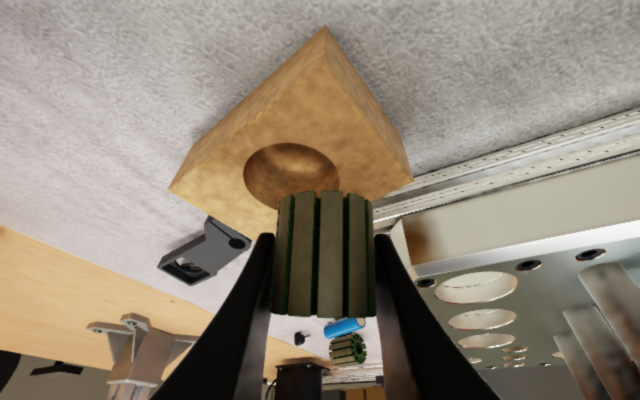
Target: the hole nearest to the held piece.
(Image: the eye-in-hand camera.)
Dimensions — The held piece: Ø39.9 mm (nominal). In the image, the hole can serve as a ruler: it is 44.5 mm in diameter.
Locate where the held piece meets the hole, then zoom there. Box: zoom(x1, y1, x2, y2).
zoom(170, 80, 450, 360)
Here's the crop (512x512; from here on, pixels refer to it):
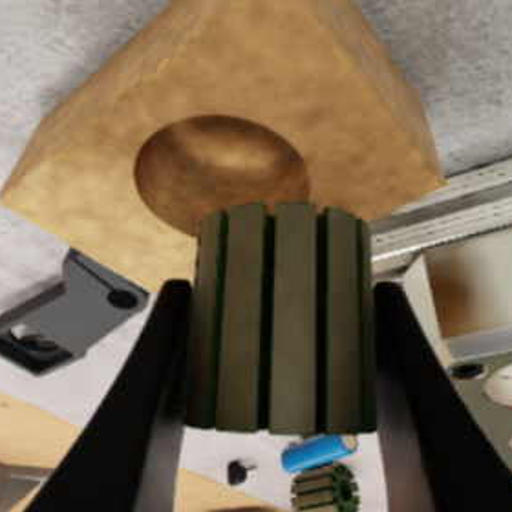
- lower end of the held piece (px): (284, 231)
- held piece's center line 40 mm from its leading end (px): (279, 413)
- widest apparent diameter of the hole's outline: 178 px
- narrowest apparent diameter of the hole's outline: 126 px
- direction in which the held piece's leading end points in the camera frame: [0.03, -0.95, 0.32]
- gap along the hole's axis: 14.0 mm
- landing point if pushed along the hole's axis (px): (285, 189)
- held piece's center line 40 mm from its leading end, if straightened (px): (281, 399)
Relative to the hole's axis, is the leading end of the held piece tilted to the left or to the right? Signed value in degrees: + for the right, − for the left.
-2
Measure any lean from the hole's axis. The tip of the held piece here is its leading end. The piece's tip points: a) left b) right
a
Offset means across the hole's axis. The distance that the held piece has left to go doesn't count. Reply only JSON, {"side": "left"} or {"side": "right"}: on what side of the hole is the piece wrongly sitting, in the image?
{"side": "right"}
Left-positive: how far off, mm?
-15.8 mm
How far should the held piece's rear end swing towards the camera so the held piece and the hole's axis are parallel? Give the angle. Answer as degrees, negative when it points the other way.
23
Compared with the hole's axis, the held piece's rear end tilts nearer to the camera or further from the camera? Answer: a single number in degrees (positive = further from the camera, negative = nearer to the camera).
23
